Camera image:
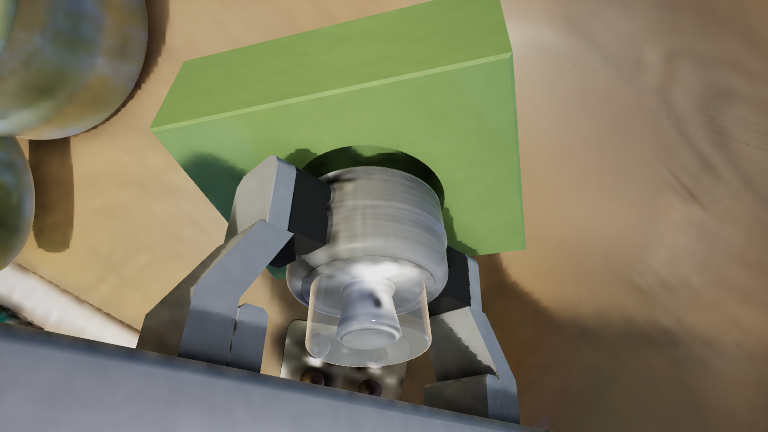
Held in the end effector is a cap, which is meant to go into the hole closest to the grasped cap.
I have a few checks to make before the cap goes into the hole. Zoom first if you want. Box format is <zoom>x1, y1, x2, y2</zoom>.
<zoom>230, 90, 560, 420</zoom>
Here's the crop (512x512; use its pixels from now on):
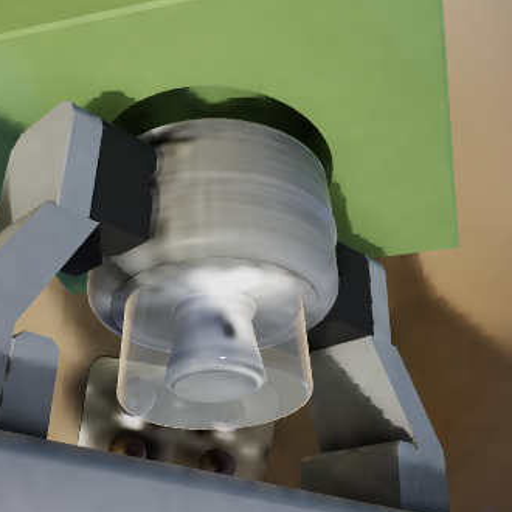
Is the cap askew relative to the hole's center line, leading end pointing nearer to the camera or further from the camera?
nearer
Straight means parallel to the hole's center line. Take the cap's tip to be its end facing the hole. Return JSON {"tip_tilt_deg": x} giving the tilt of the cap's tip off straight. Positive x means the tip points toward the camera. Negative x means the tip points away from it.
{"tip_tilt_deg": 3}
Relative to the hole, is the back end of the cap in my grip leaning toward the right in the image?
Yes
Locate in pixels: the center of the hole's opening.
(215, 172)
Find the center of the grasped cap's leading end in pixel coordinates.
(212, 190)
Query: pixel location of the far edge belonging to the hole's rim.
(210, 240)
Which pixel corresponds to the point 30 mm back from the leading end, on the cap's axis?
(216, 351)
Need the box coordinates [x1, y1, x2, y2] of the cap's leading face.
[97, 114, 325, 249]
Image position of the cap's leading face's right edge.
(324, 191)
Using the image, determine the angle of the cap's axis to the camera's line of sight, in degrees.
54°
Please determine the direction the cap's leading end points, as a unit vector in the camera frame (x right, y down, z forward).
[-0.04, -0.82, 0.58]
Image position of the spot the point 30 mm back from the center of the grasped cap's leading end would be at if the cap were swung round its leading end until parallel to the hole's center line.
(201, 346)
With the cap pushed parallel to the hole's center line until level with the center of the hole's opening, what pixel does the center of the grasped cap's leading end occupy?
(213, 170)
